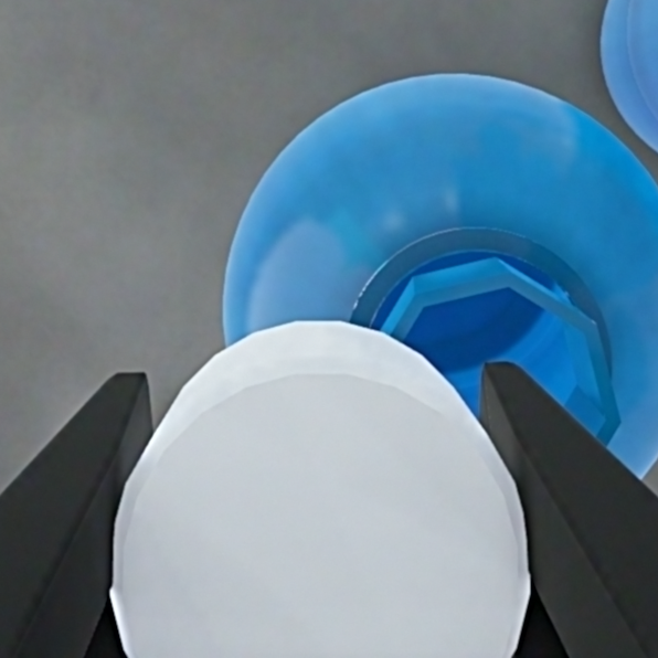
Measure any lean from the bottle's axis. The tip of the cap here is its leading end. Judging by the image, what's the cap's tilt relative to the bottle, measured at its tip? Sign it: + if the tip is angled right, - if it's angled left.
-4°
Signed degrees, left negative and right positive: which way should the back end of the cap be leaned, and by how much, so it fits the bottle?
-4°
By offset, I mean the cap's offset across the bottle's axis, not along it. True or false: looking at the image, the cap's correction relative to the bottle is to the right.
True
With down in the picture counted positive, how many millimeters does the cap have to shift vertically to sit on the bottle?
-6.3 mm
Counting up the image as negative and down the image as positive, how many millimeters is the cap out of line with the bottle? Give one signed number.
+6.3 mm
